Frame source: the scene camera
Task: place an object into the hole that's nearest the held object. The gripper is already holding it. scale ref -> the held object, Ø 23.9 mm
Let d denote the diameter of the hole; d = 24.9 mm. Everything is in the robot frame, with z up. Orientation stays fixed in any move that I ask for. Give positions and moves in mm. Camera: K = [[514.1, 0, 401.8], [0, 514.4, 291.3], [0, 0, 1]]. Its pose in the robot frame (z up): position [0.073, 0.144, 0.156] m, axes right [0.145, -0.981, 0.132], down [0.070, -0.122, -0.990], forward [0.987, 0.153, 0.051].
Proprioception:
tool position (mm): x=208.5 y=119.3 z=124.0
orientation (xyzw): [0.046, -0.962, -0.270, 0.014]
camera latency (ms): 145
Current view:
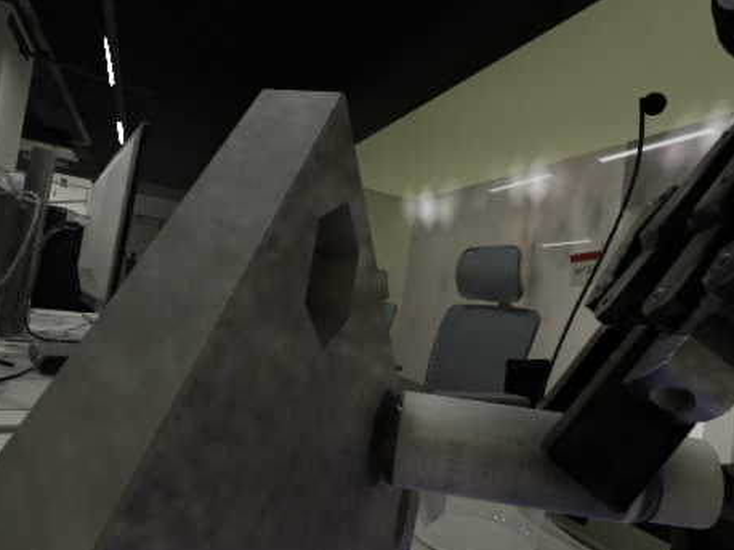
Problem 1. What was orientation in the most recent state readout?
[0.046, -0.962, -0.270, 0.014]
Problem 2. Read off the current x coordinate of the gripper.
208.5
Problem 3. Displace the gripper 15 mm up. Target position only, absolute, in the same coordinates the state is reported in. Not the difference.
x=208.5 y=119.3 z=139.0
